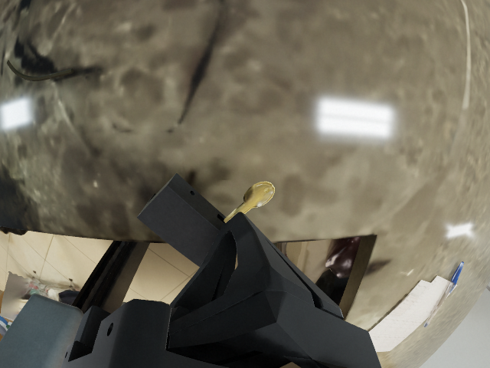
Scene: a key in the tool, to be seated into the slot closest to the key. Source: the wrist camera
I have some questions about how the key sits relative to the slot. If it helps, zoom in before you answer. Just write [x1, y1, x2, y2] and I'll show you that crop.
[190, 170, 290, 270]
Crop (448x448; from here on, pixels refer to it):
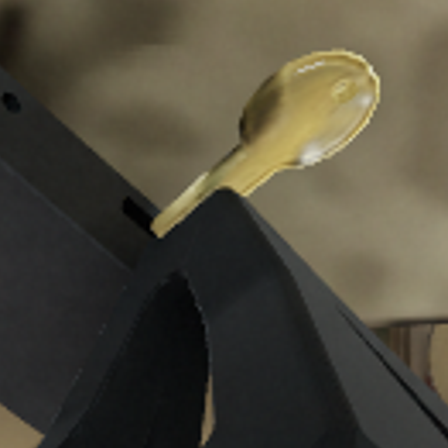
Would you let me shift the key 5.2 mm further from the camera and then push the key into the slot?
No. Swing the key's tail end 6° toward the bottom of the picture and 9° nearer to the camera, pivoting on its leading end. Turn it 32° clockwise, as seen from its tail end. Then make that move, and slide it straight in.
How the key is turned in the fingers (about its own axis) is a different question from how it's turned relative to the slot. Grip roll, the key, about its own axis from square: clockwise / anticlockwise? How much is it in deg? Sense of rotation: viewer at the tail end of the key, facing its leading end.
26° anticlockwise
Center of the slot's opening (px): (162, 236)
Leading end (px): (166, 236)
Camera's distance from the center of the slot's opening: 14.3 cm
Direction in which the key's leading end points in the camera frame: [-0.71, 0.65, 0.27]
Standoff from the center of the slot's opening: 4.0 mm
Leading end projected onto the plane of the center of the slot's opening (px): (145, 251)
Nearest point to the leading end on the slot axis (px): (182, 221)
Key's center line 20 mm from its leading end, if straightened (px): (279, 158)
